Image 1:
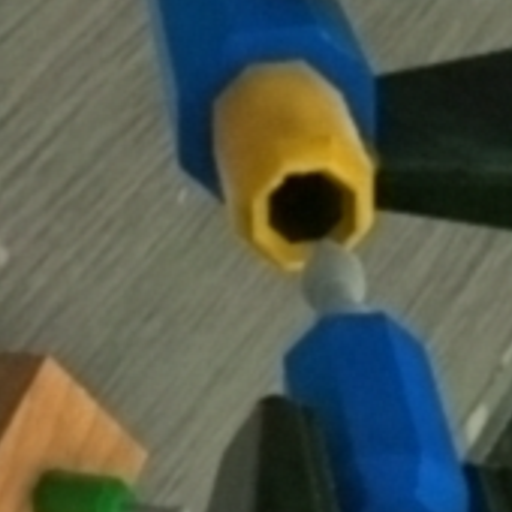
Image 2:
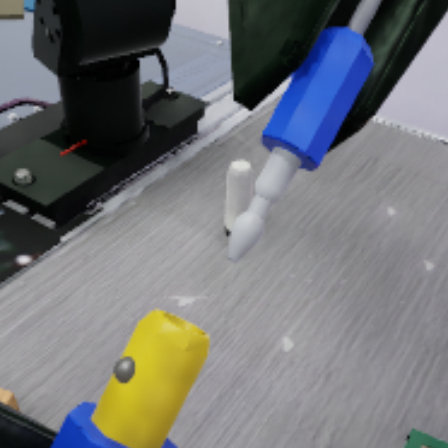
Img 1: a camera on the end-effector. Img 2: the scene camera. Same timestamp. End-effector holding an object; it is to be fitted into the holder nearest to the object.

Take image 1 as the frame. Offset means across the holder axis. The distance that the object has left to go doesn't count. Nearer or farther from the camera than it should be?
nearer
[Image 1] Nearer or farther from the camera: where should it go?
farther
